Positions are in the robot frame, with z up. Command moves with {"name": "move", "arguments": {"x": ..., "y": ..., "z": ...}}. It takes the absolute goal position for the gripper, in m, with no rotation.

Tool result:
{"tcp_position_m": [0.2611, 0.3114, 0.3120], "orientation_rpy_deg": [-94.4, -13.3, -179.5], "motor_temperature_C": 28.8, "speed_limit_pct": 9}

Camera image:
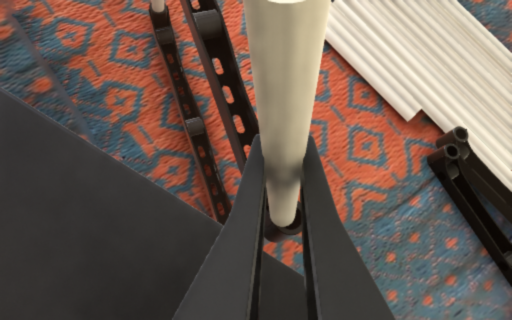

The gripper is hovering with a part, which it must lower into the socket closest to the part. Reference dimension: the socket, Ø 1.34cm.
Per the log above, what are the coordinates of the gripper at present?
[0.2611, 0.3114, 0.3120]

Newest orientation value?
[-94.4, -13.3, -179.5]
